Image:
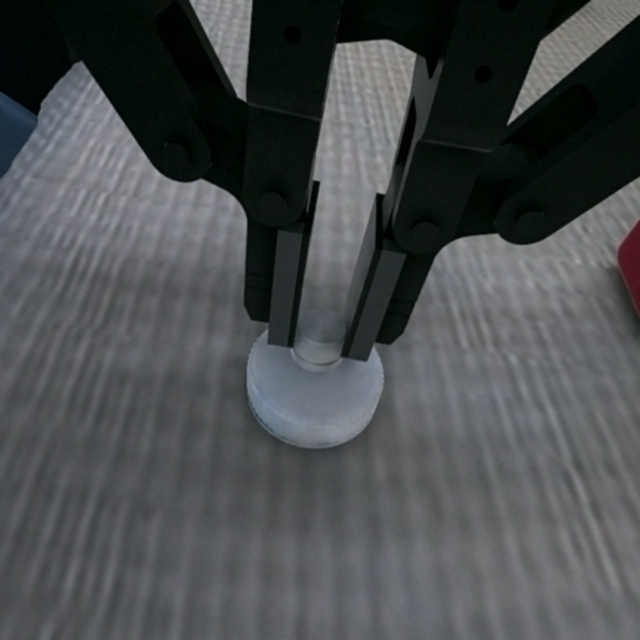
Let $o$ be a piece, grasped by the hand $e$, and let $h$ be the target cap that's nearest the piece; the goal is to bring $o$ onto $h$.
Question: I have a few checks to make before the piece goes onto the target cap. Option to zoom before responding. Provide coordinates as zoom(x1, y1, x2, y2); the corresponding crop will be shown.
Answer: zoom(220, 150, 510, 440)
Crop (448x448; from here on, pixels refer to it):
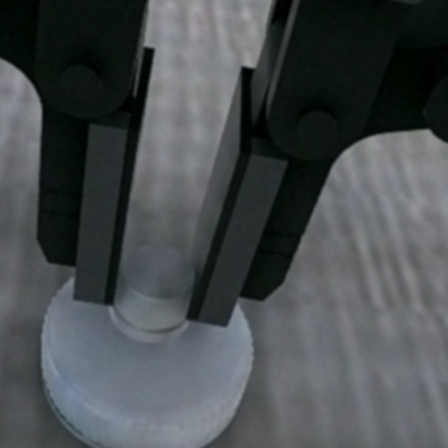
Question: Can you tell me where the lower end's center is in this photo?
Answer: (149, 310)
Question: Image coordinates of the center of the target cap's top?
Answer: (149, 330)
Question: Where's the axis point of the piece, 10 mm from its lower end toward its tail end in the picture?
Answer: (157, 272)
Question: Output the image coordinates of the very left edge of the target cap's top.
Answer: (47, 310)
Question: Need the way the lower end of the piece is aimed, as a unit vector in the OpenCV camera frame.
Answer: [-0.13, 0.66, 0.74]
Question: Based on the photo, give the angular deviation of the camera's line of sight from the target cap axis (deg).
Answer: 36°
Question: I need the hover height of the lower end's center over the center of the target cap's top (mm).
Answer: 5.5 mm
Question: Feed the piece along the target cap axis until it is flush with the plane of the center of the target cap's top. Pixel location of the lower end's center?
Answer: (146, 329)
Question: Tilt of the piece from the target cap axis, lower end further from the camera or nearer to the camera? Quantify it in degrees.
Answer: nearer, 2°
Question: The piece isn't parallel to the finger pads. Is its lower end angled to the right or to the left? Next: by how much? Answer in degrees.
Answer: right, 1°
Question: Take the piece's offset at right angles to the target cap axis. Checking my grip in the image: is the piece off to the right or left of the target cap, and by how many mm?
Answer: Left, 0.6 mm
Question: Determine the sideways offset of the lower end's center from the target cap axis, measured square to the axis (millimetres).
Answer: 0.6 mm
